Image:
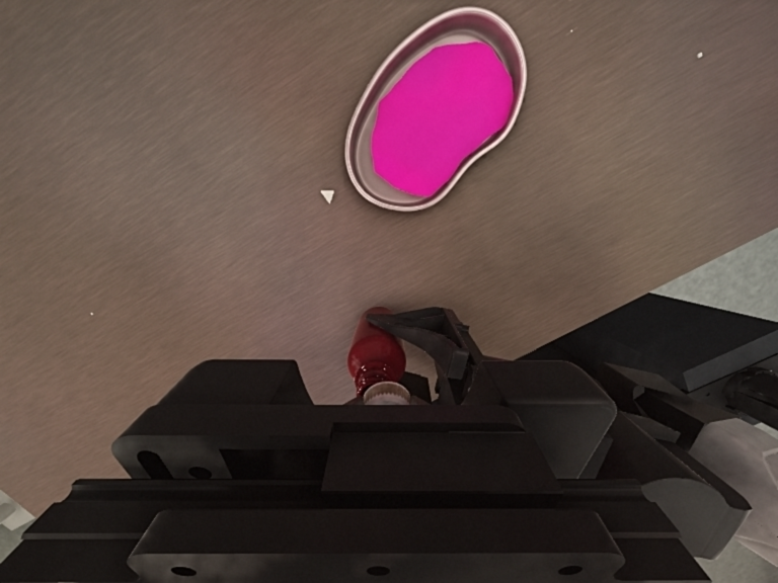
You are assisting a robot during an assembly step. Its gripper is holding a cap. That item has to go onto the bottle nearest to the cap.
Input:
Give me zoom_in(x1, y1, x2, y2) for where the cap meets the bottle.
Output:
zoom_in(350, 330, 470, 450)
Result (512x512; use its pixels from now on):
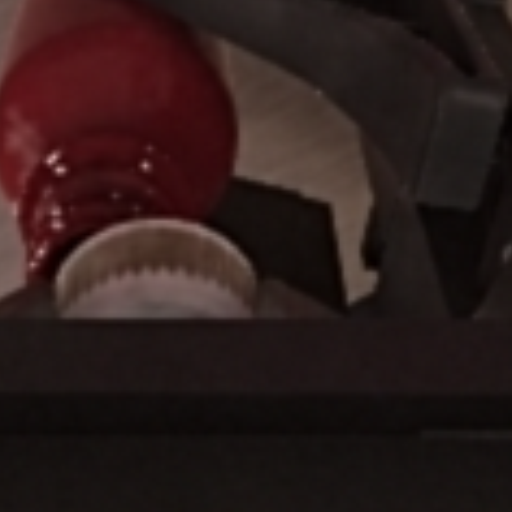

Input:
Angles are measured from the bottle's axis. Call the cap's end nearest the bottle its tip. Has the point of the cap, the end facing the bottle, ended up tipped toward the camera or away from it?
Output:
Toward the camera

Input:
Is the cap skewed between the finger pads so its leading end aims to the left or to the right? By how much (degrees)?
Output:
Hard to tell from this view: somewhere between 21 degrees left and 37 degrees right. I'd look again from closer, or from another side.

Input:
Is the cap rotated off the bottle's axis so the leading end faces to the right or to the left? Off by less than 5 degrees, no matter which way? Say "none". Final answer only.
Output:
none

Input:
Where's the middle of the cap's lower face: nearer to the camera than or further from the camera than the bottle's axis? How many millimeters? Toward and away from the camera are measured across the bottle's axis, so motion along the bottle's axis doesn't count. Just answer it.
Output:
11.9 mm nearer

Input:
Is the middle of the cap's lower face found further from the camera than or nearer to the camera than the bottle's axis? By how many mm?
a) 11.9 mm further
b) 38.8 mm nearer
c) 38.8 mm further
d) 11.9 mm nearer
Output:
d
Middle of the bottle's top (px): (103, 286)
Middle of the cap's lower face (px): (155, 302)
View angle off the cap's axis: 43 degrees
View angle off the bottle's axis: 37 degrees
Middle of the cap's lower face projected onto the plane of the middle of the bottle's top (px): (155, 224)
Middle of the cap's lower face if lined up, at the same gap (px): (98, 370)
